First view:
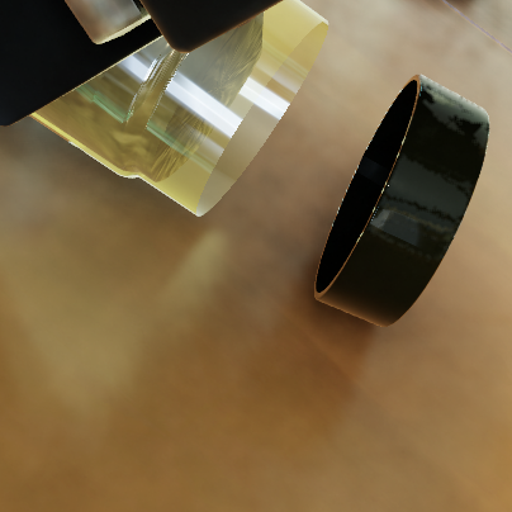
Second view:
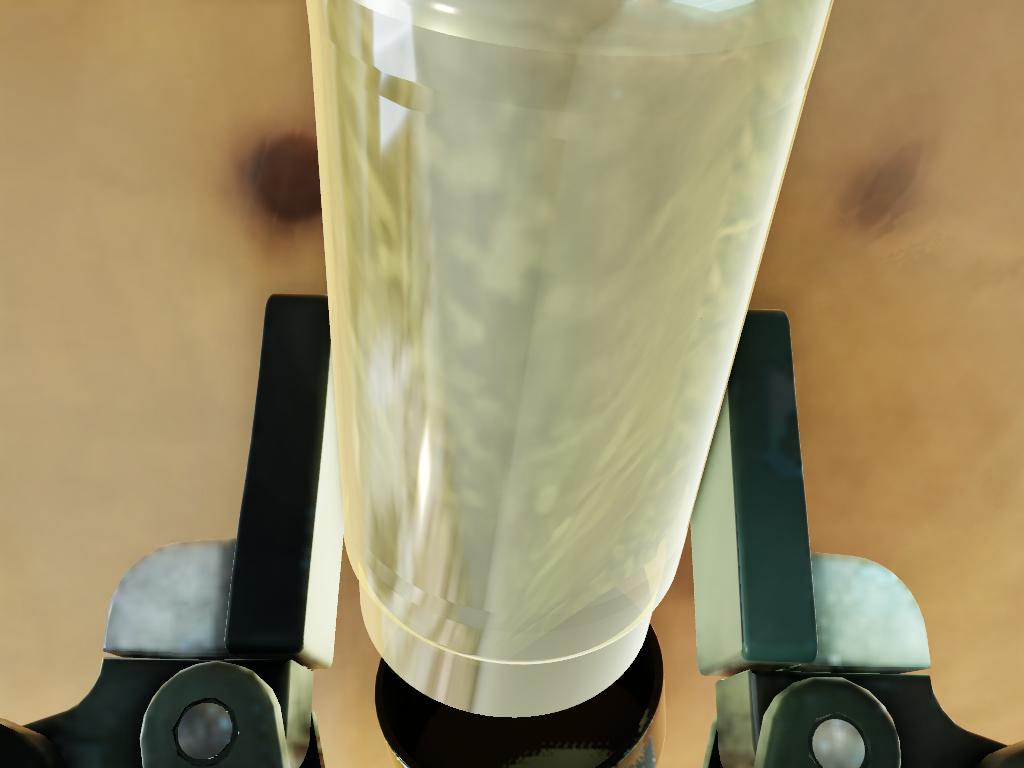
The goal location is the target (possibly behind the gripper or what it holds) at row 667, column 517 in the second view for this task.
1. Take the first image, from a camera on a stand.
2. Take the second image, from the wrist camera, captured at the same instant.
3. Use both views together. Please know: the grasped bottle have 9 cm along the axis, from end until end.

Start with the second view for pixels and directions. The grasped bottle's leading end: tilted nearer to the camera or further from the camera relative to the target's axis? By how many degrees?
further, 7°
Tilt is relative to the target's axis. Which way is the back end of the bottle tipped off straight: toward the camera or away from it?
The back end is tipped toward the camera.
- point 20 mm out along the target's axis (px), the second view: (499, 574)
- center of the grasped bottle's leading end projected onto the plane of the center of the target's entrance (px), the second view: (524, 680)
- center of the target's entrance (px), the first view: (364, 186)
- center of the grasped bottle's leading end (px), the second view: (506, 585)
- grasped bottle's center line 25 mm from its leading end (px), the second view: (519, 455)
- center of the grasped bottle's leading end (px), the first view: (263, 120)
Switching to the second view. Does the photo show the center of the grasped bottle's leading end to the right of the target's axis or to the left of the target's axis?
right
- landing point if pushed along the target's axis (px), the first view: (370, 172)
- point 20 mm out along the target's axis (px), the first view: (259, 136)
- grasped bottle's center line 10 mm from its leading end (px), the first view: (213, 85)
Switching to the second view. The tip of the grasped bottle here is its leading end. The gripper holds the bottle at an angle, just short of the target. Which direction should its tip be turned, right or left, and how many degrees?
Right, 10 degrees
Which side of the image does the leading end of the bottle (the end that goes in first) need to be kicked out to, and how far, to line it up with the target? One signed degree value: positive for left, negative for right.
-10°
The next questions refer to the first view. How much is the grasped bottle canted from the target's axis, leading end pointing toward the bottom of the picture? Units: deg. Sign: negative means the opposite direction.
10
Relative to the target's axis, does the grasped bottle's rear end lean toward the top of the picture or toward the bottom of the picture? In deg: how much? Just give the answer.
up, 10°
